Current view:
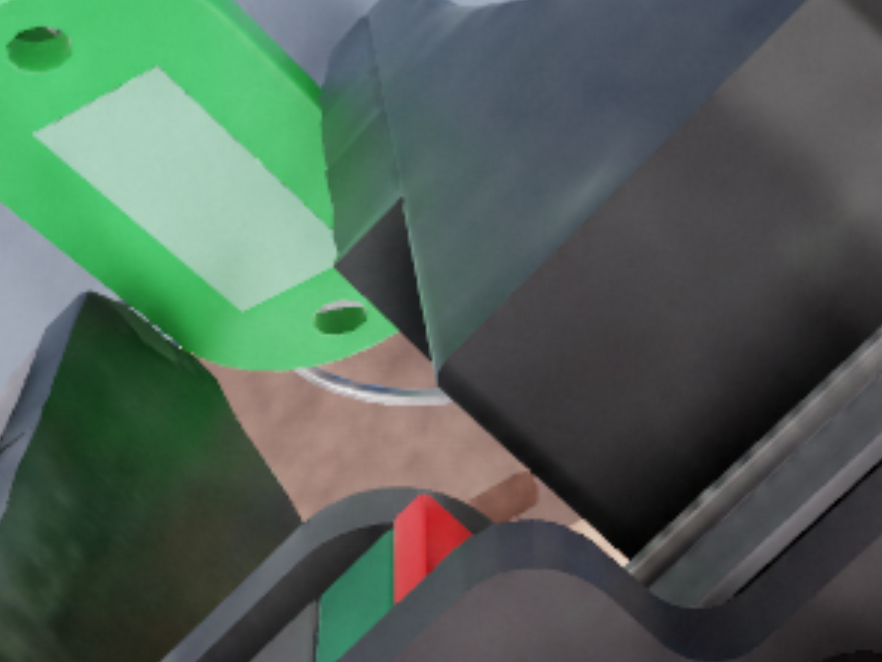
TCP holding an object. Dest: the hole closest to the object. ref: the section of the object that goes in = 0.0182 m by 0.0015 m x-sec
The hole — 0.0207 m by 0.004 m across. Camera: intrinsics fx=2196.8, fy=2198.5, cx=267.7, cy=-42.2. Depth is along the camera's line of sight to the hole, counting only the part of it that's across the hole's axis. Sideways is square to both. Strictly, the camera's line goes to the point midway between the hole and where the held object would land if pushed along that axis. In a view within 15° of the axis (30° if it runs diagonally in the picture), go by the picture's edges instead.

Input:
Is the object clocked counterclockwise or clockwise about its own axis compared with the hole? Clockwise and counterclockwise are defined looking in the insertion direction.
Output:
Clockwise
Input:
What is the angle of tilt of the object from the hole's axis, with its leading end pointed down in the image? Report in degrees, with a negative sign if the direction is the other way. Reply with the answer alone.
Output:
-1
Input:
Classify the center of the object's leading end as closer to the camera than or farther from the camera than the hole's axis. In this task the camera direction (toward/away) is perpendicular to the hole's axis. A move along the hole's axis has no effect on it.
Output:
Closer
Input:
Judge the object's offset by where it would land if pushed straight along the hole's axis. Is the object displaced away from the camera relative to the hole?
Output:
No
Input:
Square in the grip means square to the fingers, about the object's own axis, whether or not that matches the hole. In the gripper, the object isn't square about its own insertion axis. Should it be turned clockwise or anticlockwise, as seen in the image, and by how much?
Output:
anticlockwise, 35°
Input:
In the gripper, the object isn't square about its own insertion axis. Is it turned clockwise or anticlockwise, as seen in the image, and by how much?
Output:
clockwise, 35°
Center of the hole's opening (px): [434, 543]
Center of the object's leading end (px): [446, 398]
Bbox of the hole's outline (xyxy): [332, 471, 538, 612]
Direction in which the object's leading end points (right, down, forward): [0.54, 0.54, 0.65]
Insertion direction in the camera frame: [0.52, 0.55, 0.65]
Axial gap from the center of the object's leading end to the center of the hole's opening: 14.3 mm
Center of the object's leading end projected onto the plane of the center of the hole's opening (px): [525, 469]
